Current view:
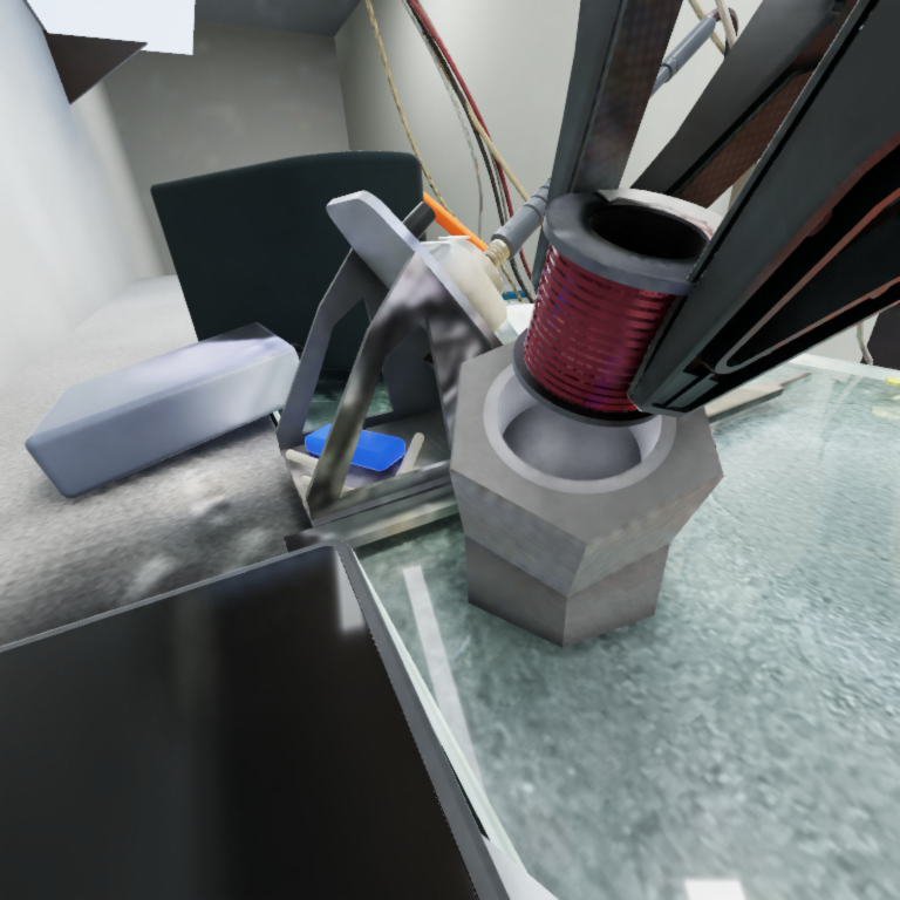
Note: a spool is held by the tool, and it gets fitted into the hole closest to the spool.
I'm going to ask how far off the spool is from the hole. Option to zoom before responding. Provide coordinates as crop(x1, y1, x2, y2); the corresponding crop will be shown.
crop(350, 130, 750, 530)
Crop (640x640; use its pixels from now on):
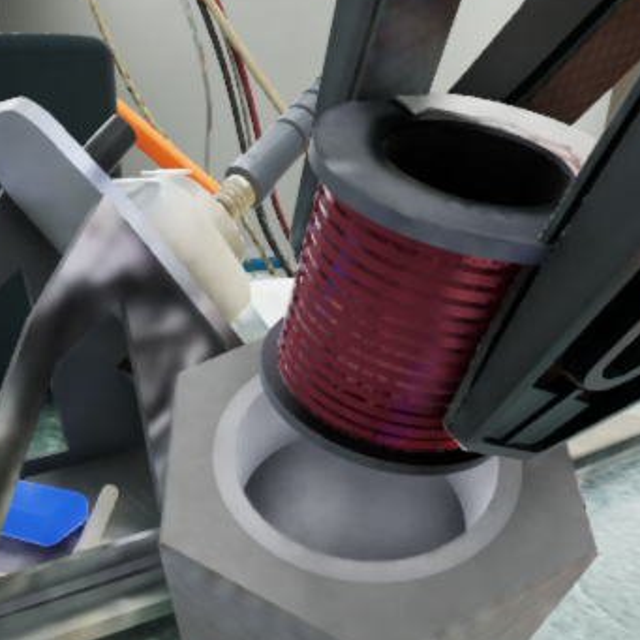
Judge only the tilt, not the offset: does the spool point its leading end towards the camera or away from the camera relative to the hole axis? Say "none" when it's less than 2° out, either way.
Towards
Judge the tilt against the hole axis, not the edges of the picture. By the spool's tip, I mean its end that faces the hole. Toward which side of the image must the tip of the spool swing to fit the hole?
Right
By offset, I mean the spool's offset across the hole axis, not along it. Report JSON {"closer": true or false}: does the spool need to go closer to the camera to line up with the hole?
{"closer": true}
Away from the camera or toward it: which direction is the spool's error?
Away from the camera.
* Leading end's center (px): (384, 382)
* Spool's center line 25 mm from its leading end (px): (473, 170)
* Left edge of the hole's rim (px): (236, 429)
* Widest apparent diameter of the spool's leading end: 263 px
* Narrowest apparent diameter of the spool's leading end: 154 px
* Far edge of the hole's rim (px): (380, 359)
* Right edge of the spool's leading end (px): (514, 417)
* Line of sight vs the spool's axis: 55°
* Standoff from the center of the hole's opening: 7.1 mm
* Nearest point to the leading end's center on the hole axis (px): (368, 412)
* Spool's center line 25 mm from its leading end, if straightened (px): (425, 188)
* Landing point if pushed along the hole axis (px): (376, 421)
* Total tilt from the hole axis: 13°
